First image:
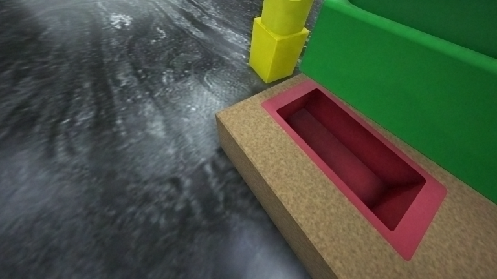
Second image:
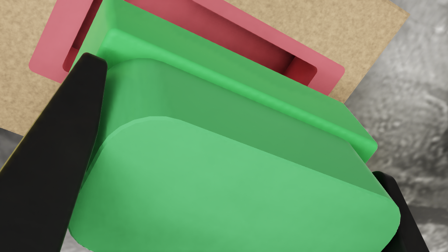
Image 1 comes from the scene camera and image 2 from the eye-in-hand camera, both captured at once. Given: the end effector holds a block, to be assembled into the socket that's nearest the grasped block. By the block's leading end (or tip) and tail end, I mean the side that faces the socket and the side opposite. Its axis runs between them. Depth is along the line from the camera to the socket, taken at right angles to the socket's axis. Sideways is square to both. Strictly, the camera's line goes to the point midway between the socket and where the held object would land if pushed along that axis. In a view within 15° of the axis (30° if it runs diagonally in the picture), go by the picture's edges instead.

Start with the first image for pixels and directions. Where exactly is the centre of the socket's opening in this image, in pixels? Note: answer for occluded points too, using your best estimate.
(345, 142)
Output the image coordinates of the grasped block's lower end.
(409, 105)
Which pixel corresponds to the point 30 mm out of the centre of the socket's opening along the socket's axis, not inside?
(414, 96)
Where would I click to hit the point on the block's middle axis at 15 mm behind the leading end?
(477, 54)
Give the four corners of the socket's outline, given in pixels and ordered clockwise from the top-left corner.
(275, 110), (317, 87), (427, 180), (392, 233)
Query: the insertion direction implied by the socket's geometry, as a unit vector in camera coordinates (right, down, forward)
[-0.10, 0.48, 0.87]
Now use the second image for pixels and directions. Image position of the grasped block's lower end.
(206, 112)
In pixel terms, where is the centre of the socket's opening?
(195, 68)
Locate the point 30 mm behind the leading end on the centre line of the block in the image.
(238, 194)
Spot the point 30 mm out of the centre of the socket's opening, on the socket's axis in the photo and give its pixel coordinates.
(210, 121)
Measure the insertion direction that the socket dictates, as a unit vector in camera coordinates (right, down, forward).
[-0.16, -0.50, 0.85]
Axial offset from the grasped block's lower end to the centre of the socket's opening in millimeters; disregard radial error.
28 mm
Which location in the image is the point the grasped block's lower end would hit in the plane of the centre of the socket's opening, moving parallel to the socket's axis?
(193, 64)
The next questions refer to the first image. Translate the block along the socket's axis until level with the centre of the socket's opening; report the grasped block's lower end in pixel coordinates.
(346, 145)
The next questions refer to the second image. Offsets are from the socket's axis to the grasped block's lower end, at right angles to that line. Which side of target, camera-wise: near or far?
Near.
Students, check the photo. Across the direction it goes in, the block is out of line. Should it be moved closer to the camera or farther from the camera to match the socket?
Farther
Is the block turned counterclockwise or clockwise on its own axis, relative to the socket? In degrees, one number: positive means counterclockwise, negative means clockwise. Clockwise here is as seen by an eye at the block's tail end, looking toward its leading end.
1
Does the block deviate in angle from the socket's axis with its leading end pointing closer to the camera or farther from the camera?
closer
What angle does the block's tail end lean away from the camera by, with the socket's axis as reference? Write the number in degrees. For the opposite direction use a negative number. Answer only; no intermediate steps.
3
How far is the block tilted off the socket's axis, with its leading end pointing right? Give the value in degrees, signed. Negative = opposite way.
-3
